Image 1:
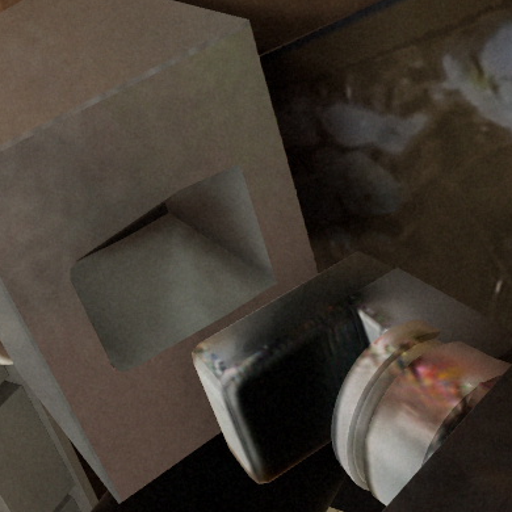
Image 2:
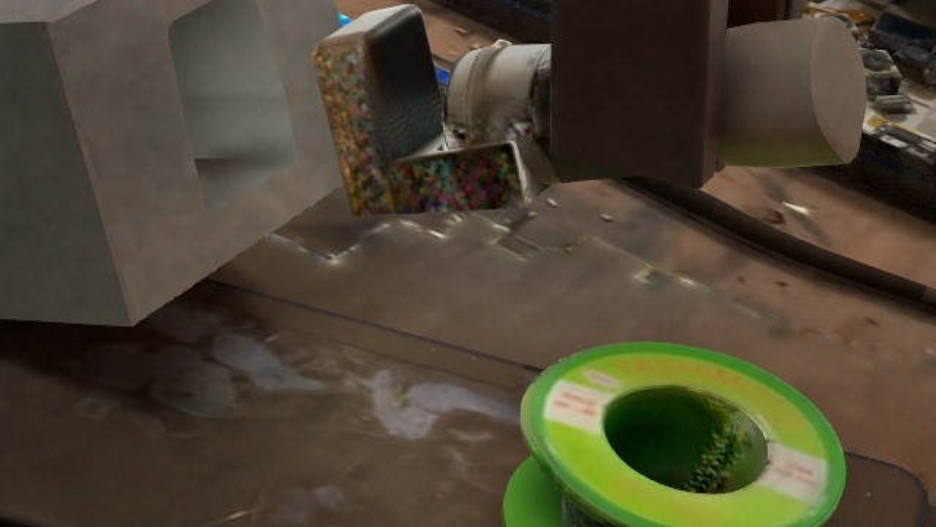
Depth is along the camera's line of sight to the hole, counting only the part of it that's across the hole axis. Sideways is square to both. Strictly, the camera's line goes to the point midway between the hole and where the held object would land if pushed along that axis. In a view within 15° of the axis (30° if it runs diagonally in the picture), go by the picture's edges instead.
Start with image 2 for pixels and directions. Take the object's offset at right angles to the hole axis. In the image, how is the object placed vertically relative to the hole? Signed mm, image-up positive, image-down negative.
-2.7 mm
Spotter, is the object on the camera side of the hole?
Yes
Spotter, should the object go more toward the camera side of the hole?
No
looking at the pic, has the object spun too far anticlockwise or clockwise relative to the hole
clockwise
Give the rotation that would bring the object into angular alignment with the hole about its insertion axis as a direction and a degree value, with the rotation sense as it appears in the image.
anticlockwise 2 deg
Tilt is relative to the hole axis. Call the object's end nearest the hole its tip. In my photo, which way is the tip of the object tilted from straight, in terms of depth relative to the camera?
Toward the camera
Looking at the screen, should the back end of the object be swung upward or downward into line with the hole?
downward
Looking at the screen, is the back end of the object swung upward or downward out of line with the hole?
upward
